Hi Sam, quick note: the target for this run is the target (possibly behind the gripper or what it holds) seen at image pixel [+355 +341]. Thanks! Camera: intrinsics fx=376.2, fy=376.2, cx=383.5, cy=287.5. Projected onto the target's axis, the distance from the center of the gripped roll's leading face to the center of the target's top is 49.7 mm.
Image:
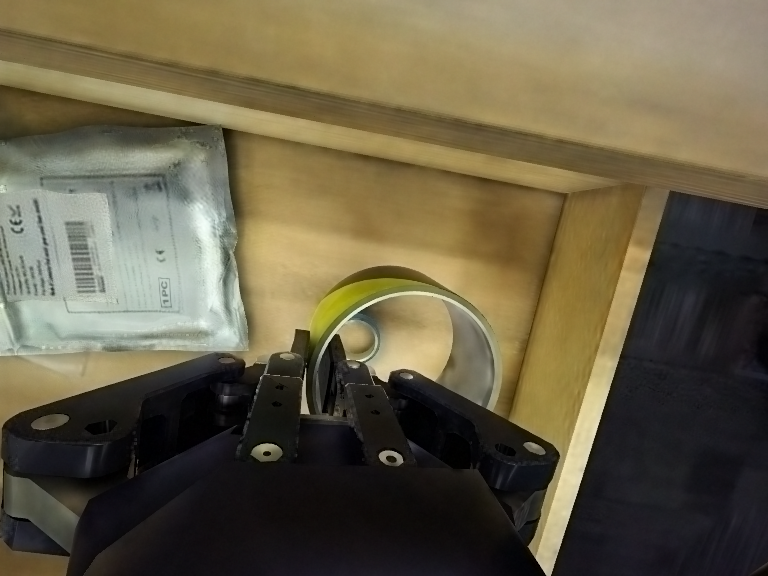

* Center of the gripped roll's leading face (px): (386, 341)
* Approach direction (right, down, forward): [-0.01, -0.19, 0.98]
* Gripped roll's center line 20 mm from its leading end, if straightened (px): (386, 354)
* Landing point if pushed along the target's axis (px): (385, 318)
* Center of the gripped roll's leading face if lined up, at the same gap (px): (349, 370)
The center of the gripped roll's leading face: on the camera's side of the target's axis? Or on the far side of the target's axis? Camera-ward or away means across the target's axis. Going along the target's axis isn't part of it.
Camera's side
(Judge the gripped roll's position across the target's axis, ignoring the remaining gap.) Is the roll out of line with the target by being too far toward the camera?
Yes
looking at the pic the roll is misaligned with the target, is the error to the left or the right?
to the right
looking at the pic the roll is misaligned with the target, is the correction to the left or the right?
to the left
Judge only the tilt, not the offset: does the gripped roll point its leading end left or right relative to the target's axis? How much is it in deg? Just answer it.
10° left
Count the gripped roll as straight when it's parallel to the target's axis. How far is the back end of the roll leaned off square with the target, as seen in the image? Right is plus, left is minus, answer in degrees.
10°
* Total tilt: 10°
